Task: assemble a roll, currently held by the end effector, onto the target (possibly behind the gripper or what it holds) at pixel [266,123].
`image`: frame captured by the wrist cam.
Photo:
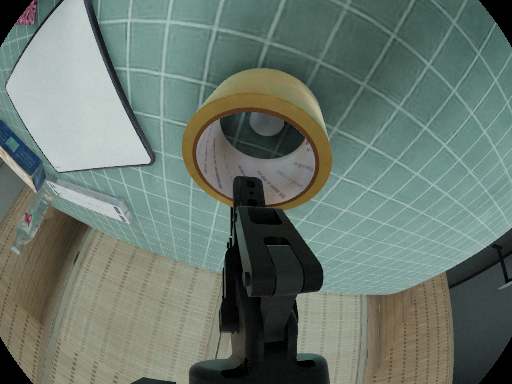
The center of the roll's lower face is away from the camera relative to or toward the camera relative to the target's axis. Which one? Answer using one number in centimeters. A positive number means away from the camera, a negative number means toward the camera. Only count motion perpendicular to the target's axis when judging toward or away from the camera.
0.06
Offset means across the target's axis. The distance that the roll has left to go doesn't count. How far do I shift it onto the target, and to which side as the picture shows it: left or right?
2.0 mm to the right
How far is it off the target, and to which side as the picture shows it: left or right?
2.0 mm to the left
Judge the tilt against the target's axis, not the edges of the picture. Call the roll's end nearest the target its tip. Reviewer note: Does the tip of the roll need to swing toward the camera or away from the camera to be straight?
The tip needs to swing 2° toward the camera.
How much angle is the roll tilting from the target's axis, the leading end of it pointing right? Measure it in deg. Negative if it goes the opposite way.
0
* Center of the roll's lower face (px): (263, 124)
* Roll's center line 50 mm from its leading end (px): (254, 162)
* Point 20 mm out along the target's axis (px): (263, 136)
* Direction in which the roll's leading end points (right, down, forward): [0.14, -0.74, 0.66]
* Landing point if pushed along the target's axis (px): (263, 123)
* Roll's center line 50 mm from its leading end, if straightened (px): (253, 164)
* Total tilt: 2 deg
